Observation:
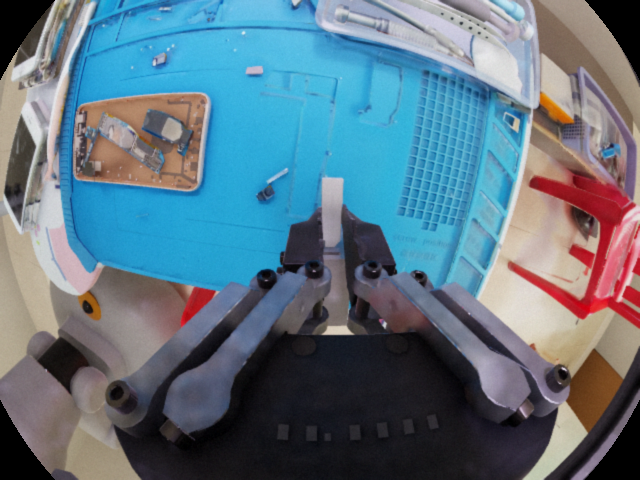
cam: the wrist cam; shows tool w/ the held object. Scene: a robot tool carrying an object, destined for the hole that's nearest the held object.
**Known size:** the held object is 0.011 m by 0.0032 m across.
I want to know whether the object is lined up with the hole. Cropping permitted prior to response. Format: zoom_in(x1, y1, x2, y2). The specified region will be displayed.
zoom_in(280, 170, 390, 280)
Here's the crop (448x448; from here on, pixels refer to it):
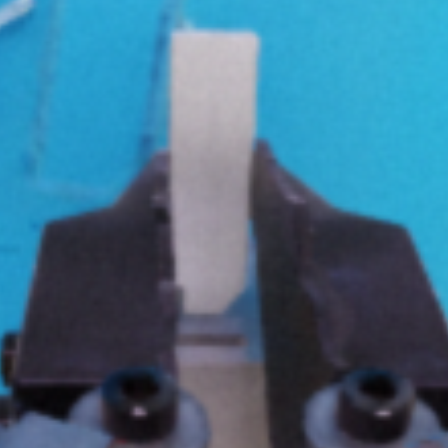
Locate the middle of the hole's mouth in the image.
[202, 340]
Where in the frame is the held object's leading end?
[205, 311]
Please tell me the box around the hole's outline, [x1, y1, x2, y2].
[157, 333, 248, 346]
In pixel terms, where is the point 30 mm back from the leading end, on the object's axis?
[213, 93]
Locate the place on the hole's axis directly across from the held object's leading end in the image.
[203, 330]
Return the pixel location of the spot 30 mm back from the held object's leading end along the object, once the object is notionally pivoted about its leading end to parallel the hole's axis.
[214, 93]
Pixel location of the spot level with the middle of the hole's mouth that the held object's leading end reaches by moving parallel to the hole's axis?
[204, 320]
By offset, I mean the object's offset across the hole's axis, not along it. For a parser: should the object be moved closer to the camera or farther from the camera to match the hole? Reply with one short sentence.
It should be moved closer to the camera.
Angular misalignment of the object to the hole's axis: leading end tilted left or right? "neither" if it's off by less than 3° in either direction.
neither
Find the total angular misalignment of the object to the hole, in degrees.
1°
